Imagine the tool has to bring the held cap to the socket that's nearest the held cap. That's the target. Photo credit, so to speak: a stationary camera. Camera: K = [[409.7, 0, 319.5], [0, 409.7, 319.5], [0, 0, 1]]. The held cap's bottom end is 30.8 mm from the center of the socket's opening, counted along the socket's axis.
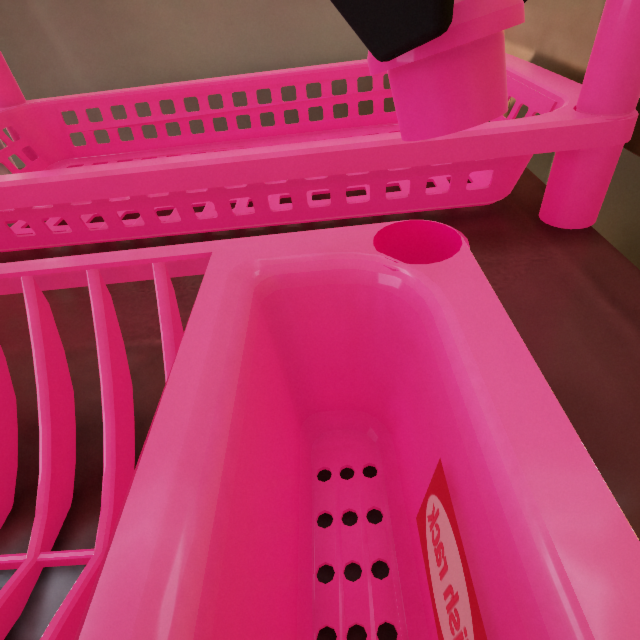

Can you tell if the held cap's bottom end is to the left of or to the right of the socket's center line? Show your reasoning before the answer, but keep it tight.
Leading end at (452, 124), socket at (416, 240)
Gap along the axis ≈ 30.8 mm
Pushed straight in, it lands at (440, 247)
Its miss has a component of 24.2 px right
Scale that way ≈ 3.82 px/mm
Offset = 24.2 / 3.82 = 6.3 mm
=> Right
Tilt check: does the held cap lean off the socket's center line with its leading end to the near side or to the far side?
Near side
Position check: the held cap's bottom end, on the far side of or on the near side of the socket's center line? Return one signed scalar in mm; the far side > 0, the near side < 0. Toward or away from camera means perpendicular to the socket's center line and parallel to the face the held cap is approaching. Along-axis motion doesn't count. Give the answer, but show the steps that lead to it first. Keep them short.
Leading end at (452, 124), socket at (416, 240)
Gap along the axis ≈ 30.8 mm
Pushed straight in, it lands at (440, 247)
Its miss has a component of 6.2 px to the near side
Scale that way ≈ 1.92 px/mm
Offset = 6.2 / 1.92 = 3.2 mm
=> -3.2
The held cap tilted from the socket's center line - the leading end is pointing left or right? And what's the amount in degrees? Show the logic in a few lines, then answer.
Leading end at (452, 124)
10 mm back along its center line: (445, 72)
If it were straight, that would be at (457, 71)
The difference has a component of 12.1 px left
At about 5.16 px/mm, that's 12.1 / 5.16 = 2.3 mm
Its top leans asin(2.3 / 10) = 13° that way, so its leading end points right
=> Right, 13 degrees
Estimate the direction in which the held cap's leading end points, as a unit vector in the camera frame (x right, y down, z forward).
[0.29, 0.83, 0.47]
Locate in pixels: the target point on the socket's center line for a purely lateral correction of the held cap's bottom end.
(423, 121)
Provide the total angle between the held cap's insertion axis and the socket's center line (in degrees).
16 degrees
